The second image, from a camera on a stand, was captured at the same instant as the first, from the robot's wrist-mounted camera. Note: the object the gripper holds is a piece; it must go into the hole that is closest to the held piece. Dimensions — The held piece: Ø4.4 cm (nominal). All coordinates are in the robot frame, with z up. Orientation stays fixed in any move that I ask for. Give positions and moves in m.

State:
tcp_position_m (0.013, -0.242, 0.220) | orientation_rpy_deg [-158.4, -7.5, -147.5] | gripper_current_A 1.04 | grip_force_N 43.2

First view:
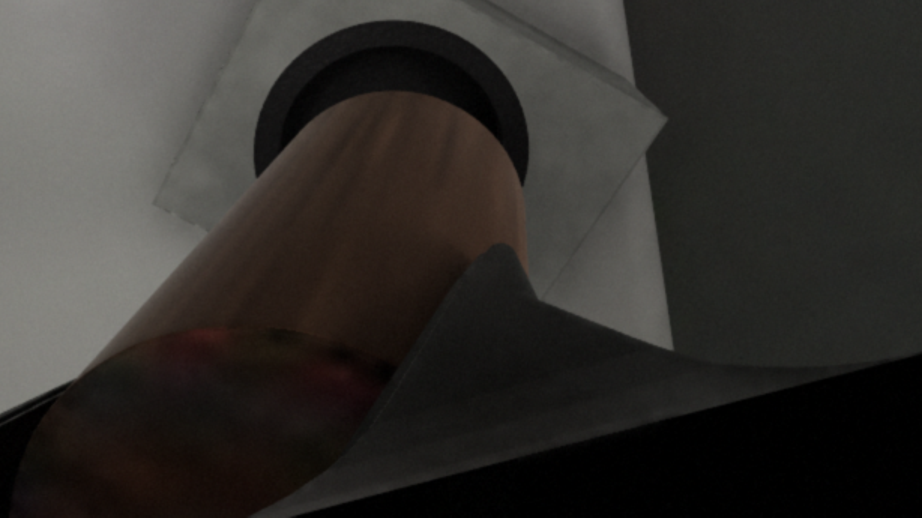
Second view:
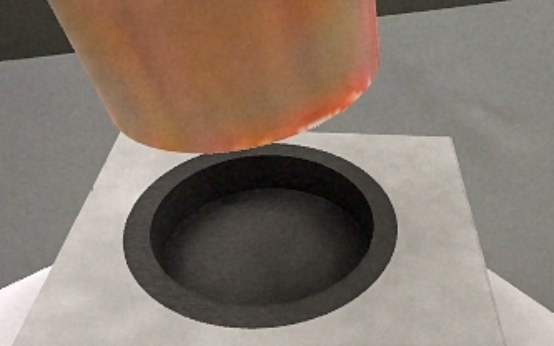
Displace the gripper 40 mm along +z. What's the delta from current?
(0.000, 0.000, 0.040)
